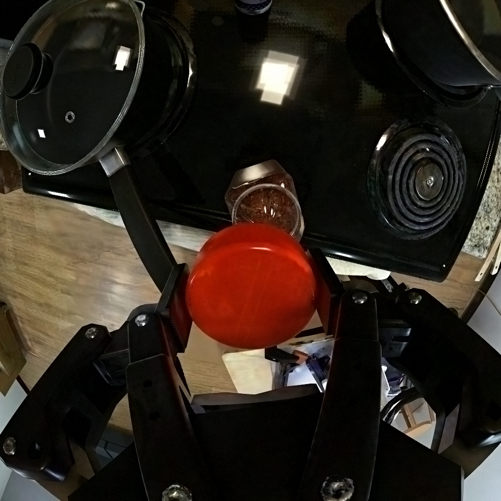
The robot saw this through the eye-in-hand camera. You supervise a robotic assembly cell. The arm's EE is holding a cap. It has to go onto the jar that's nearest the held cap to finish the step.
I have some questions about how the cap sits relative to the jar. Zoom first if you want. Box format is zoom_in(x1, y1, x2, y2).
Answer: zoom_in(160, 170, 370, 380)
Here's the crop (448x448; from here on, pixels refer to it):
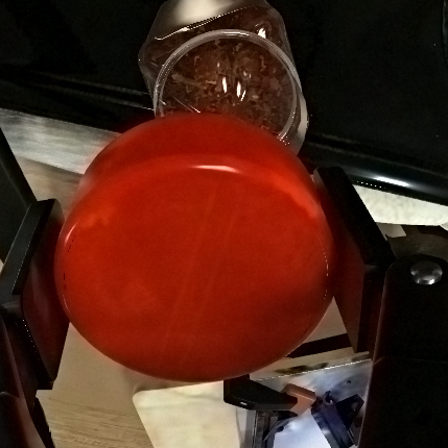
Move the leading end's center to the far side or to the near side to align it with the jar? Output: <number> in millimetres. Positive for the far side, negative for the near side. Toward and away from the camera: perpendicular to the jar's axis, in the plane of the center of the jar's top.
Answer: -1
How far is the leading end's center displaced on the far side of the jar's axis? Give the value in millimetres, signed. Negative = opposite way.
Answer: 1
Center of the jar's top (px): (231,123)
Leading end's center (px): (195,230)
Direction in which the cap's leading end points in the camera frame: [0.01, -0.44, 0.90]
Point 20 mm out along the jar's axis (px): (235,148)
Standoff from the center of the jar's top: 62 mm
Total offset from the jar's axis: 12 mm
